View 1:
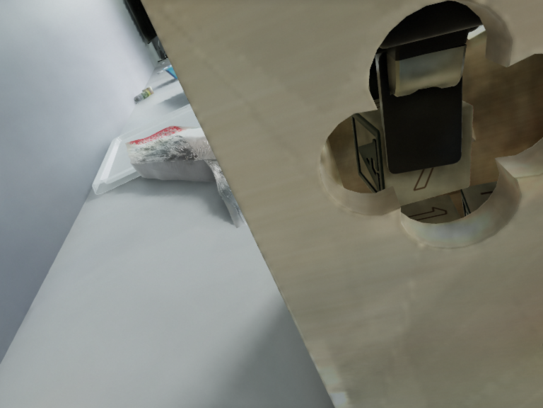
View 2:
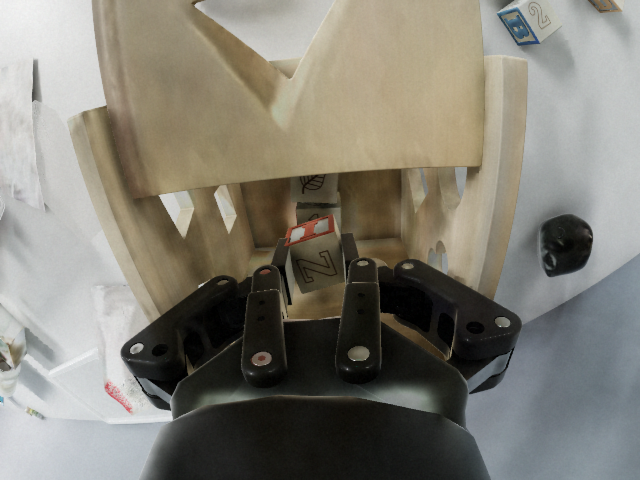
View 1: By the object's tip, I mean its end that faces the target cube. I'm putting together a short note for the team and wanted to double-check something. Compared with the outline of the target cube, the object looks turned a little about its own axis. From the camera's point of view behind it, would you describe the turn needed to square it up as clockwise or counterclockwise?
Clockwise

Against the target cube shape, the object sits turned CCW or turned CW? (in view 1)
CCW

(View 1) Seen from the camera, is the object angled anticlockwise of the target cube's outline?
Yes

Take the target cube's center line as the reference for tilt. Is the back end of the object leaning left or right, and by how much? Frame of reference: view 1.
Right, 8°

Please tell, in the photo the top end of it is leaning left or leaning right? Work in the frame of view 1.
right
